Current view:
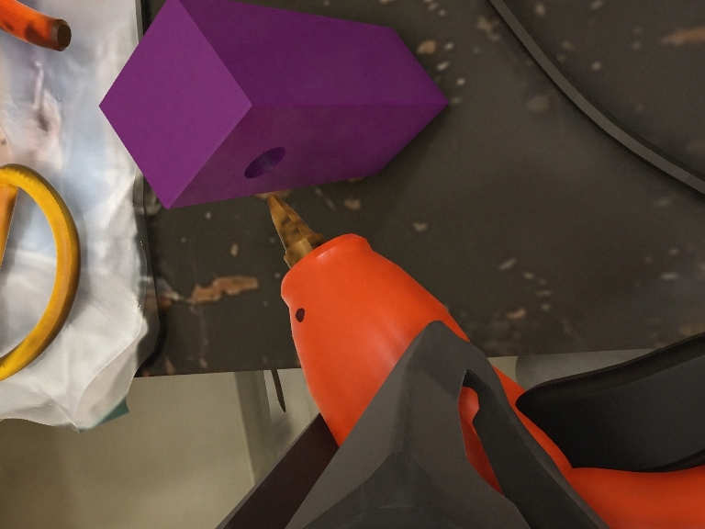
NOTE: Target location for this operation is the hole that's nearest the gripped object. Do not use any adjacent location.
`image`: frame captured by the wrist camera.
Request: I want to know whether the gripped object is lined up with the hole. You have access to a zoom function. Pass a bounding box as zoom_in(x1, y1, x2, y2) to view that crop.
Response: zoom_in(160, 80, 390, 310)
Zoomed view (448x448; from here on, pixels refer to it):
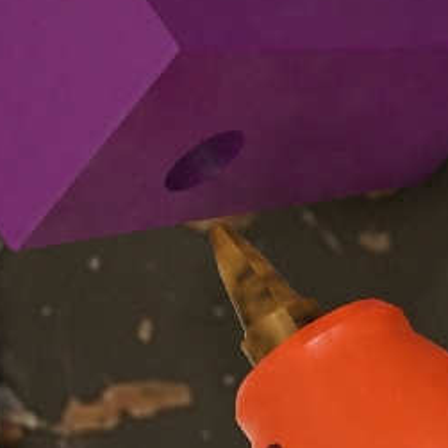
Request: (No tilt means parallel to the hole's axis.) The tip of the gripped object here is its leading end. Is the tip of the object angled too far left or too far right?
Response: Too far right
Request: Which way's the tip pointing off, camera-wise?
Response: Away from the camera.
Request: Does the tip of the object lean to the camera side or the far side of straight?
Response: It leans to the far side, by 4°.
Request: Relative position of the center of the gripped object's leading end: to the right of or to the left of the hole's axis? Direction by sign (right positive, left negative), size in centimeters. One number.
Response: -0.3
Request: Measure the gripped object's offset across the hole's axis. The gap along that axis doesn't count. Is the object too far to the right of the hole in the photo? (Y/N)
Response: N
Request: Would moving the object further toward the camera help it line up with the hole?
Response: No
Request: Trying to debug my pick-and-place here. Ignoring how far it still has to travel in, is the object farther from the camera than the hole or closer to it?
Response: Closer
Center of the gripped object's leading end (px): (217, 228)
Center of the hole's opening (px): (205, 161)
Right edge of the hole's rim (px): (244, 134)
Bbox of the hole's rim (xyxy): [164, 130, 245, 191]
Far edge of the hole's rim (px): (214, 175)
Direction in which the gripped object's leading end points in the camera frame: [-0.53, -0.81, 0.26]
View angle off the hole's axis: 69°
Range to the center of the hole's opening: 17.0 cm
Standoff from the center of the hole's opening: 0.9 cm
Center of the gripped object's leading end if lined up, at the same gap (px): (244, 218)
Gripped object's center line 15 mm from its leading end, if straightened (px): (289, 332)
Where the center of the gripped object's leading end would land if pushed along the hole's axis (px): (177, 170)
